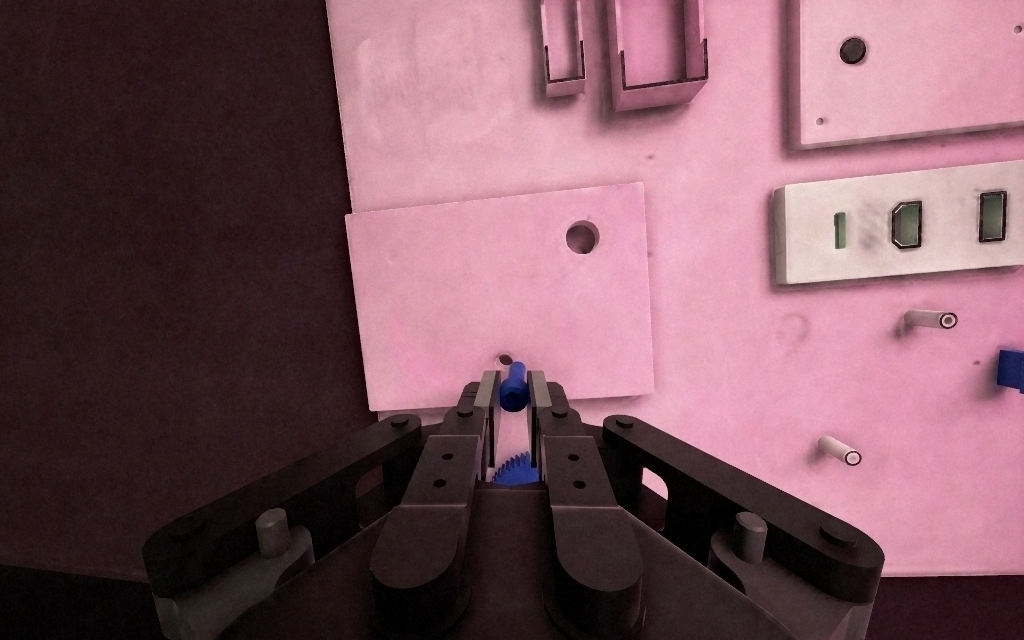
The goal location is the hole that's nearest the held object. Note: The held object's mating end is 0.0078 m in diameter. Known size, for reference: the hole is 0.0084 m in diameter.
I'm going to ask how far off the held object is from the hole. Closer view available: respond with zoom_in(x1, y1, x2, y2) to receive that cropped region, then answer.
zoom_in(470, 310, 570, 410)
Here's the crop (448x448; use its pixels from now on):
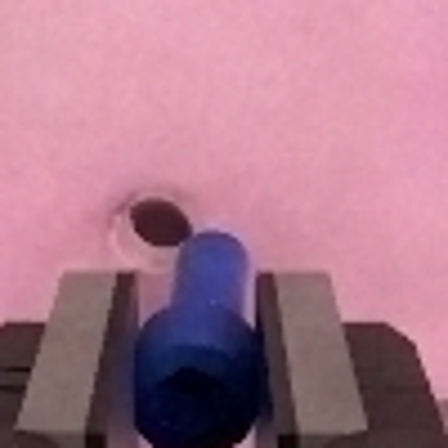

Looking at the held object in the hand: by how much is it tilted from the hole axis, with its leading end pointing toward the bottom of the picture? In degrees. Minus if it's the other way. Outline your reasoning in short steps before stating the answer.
Leading end at (213, 261)
20 mm back along its center line: (197, 362)
If it were straight, that would be at (199, 311)
The difference has a component of 53.4 px toward the bottom of the picture
At about 10.49 px/mm, that's 53.4 / 10.49 = 5.1 mm
Its back end leans asin(5.1 / 20) = 15° that way, so its leading end points toward the top of the picture
So: -15

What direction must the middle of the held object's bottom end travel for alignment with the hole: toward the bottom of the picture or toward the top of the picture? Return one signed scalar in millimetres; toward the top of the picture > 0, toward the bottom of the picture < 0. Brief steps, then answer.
Leading end at (213, 261), hole at (154, 236)
Gap along the axis ≈ 14.9 mm
Pushed straight in, it lands at (221, 231)
Its miss has a component of 6.6 px toward the top of the picture
Scale that way ≈ 8.62 px/mm
Offset = 6.6 / 8.62 = 0.8 mm
So: -0.8

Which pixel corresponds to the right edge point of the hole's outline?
(190, 237)

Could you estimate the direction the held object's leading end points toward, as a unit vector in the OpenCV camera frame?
[0.09, -0.35, 0.93]

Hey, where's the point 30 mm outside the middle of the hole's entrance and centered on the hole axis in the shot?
(122, 304)

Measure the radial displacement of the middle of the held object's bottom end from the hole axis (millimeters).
7.8
